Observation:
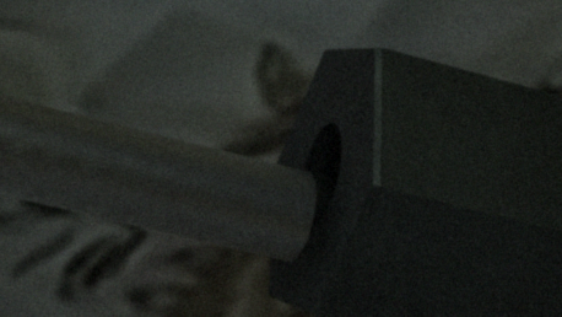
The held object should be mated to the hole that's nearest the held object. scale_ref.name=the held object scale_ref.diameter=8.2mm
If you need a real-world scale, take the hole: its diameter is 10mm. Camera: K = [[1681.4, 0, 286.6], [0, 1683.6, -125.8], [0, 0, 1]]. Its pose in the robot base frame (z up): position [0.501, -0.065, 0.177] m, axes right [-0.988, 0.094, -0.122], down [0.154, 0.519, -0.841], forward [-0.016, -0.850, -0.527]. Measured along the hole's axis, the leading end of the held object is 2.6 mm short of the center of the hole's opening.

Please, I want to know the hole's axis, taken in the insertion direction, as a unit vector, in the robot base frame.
[-0.87, 0.00, -0.48]

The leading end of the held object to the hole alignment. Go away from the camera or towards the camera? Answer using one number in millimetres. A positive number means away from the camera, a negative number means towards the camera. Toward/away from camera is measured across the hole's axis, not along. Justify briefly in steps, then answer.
Leading end at (298, 216), hole at (320, 174)
Gap along the axis ≈ 2.6 mm
Pushed straight in, it lands at (324, 222)
Its miss has a component of 14.9 px towards the camera
Scale that way ≈ 3.59 px/mm
Offset = 14.9 / 3.59 = 4.2 mm
So: 4.2

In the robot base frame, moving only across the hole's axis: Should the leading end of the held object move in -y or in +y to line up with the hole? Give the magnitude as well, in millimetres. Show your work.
Move down in the image ≈ -4.2 mm, along [0.38, 0.63, -0.68]
Move away from the camera ≈ 4.2 mm, along [0.30, -0.78, -0.55]
y: -4.2 × 0.63 + 4.2 × -0.78 = -5.9 mm
So: 5.9 mm -y

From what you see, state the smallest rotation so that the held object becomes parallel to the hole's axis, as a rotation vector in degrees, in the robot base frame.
[0, 0, 0]

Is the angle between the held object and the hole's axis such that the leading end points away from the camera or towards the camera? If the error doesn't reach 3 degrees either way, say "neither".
neither
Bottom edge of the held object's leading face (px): (287, 261)
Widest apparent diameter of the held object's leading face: 91 px
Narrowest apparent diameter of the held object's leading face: 30 px
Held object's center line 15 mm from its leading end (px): (144, 179)
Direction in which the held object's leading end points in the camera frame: [0.92, 0.28, 0.28]
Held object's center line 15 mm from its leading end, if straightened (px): (143, 179)
